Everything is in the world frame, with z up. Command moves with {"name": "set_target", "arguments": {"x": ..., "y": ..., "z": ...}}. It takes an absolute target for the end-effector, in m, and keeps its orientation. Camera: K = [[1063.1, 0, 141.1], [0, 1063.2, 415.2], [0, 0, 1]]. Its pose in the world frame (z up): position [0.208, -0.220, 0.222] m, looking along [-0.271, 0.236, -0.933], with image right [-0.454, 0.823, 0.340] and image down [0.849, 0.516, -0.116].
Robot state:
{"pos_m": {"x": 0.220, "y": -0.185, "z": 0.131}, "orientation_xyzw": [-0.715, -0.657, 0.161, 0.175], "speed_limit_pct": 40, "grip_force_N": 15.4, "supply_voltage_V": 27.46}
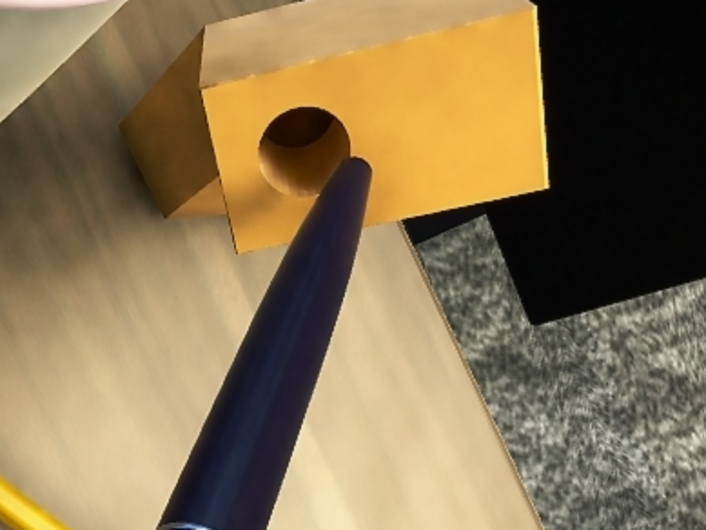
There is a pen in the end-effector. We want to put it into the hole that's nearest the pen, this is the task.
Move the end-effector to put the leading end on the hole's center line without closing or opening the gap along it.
{"name": "set_target", "arguments": {"x": 0.222, "y": -0.191, "z": 0.129}}
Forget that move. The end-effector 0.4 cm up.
{"name": "set_target", "arguments": {"x": 0.220, "y": -0.185, "z": 0.135}}
